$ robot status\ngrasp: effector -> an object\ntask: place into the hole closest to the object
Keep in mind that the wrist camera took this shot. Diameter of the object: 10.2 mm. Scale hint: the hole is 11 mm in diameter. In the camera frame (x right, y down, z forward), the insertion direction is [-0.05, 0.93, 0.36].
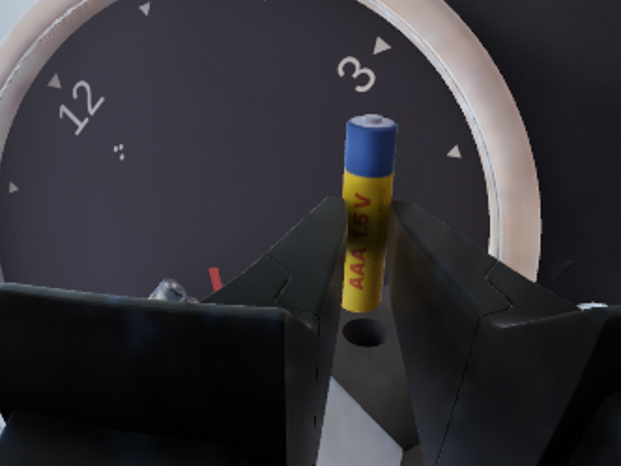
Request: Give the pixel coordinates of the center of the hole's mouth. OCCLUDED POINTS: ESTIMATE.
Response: (365, 332)
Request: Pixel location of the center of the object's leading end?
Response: (358, 301)
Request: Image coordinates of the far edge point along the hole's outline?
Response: (367, 318)
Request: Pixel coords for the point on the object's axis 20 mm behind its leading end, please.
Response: (364, 225)
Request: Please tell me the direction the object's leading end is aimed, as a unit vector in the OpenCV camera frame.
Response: [-0.04, 0.93, 0.37]
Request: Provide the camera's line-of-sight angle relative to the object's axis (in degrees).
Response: 55
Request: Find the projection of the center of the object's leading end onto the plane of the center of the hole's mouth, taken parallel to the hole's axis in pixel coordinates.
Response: (356, 323)
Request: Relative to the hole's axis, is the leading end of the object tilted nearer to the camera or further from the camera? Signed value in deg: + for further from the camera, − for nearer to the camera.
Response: 0
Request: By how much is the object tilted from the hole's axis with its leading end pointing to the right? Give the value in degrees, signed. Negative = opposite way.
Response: 0
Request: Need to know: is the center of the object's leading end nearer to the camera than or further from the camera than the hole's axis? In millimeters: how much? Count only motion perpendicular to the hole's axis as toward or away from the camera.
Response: 2.9 mm further
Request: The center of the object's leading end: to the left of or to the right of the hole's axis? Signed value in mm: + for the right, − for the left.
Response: -2.4
